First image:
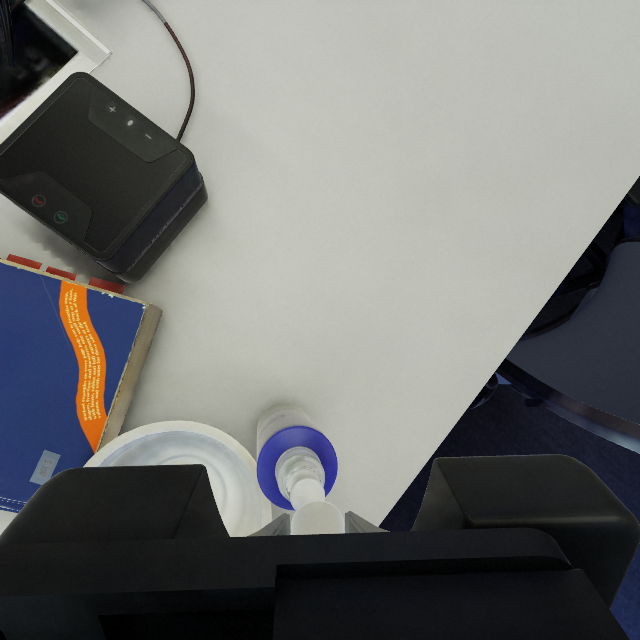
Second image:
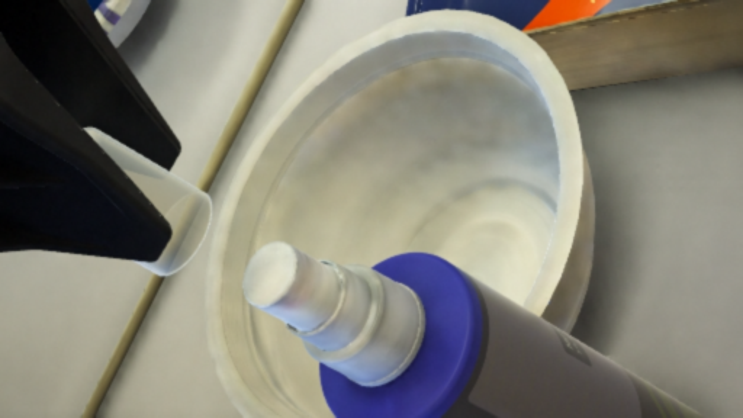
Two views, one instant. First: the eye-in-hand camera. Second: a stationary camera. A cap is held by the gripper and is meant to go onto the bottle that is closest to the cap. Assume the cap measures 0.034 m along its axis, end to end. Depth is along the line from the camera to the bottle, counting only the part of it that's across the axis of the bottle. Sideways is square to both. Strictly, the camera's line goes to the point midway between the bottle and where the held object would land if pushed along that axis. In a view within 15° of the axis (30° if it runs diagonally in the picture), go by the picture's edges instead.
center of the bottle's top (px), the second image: (268, 272)
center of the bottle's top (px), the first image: (307, 496)
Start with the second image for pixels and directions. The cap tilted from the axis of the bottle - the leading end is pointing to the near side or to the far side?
near side
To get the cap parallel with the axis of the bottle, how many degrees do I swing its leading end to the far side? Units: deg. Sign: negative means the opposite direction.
10.9
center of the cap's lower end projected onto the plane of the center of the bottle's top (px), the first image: (308, 501)
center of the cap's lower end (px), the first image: (317, 526)
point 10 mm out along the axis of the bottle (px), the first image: (310, 504)
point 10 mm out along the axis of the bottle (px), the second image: (241, 258)
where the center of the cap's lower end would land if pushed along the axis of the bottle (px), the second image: (261, 276)
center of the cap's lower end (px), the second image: (181, 233)
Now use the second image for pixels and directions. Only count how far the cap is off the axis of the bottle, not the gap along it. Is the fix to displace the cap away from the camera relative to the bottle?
No
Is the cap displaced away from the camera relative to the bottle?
Yes
